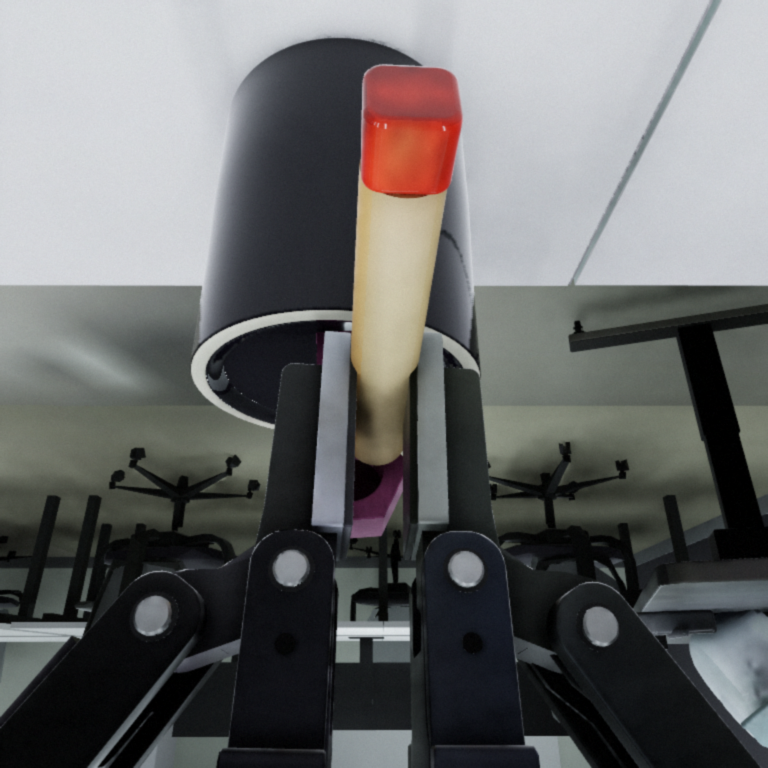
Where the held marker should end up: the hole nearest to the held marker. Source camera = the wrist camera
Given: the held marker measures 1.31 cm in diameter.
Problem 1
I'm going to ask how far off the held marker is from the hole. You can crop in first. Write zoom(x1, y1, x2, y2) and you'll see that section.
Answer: zoom(200, 280, 490, 570)
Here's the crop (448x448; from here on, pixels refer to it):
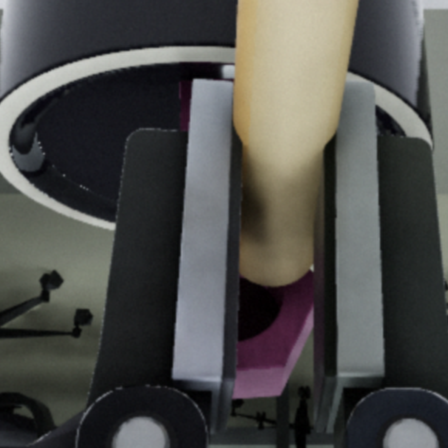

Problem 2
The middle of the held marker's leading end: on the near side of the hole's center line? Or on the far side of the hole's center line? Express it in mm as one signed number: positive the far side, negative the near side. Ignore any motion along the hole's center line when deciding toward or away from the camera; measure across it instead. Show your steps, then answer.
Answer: Leading end at (272, 244), hole at (232, 290)
Gap along the axis ≈ 1.0 mm
Pushed straight in, it lands at (272, 247)
Its miss has a component of 43.1 px to the far side
Scale that way ≈ 6.55 px/mm
Offset = 43.1 / 6.55 = 6.6 mm
Answer: 6.6

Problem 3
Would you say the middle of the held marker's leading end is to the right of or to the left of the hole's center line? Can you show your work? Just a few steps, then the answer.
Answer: Leading end at (272, 244), hole at (232, 290)
Gap along the axis ≈ 1.0 mm
Pushed straight in, it lands at (272, 247)
Its miss has a component of 39.8 px right
Scale that way ≈ 6.88 px/mm
Offset = 39.8 / 6.88 = 5.8 mm
Answer: Right

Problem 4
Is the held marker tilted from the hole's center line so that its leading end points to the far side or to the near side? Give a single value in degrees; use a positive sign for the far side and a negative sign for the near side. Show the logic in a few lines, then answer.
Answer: If it were straight, the held marker would be seen about 20° from end-on
It's seen about 26° from end-on
Its rear end leans 26 - 20 = 6° to the far side, so its leading end points to the near side
Answer: -6

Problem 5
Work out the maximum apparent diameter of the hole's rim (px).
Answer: 104

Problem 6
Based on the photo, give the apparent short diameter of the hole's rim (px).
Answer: 99

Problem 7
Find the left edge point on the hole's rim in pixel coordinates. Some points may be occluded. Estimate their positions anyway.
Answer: (180, 290)

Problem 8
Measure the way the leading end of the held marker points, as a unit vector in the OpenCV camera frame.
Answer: [-0.06, 0.52, 0.86]
